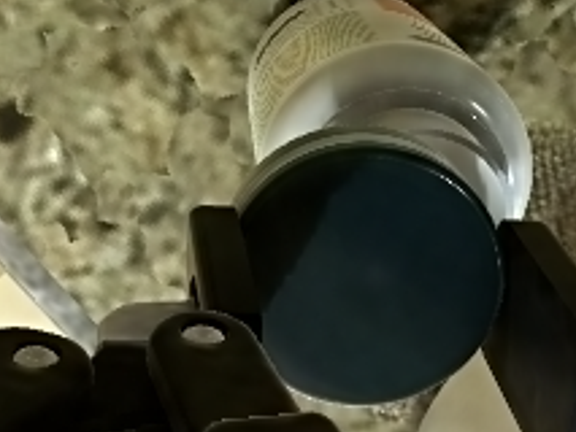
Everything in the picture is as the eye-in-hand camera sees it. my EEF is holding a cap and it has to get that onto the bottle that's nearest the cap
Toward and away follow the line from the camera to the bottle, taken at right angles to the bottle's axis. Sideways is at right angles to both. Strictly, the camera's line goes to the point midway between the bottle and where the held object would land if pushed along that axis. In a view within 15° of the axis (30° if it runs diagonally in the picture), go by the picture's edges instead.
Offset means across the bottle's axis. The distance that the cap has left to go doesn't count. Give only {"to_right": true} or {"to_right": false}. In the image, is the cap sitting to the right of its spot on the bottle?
{"to_right": false}
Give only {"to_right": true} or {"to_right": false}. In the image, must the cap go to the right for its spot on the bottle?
{"to_right": true}
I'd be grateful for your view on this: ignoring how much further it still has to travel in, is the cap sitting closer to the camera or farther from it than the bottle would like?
closer
